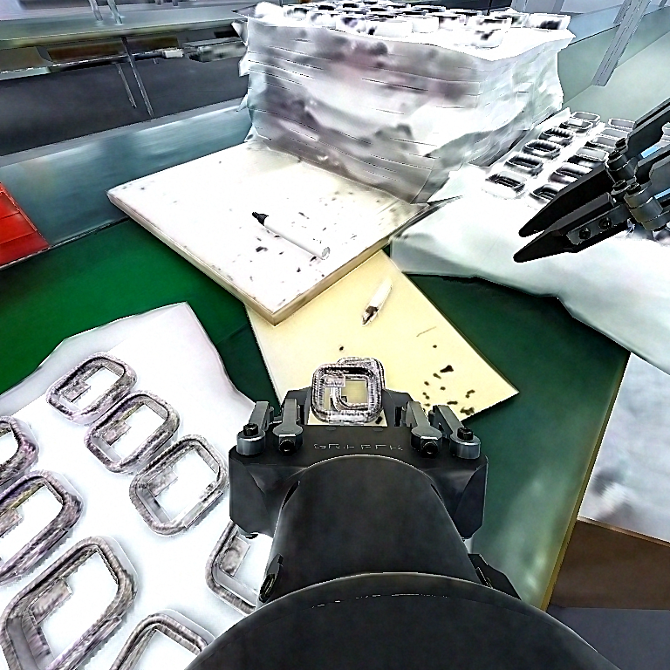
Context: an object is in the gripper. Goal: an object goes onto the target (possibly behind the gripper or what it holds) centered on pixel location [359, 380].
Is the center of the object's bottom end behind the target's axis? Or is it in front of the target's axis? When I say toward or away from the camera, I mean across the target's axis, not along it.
In front
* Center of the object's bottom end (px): [345, 395]
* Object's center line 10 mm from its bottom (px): [346, 388]
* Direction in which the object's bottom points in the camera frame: [-0.02, 0.63, 0.78]
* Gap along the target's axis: 17 mm
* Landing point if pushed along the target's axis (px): [345, 406]
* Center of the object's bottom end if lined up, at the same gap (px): [361, 369]
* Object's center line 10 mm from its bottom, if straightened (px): [346, 388]
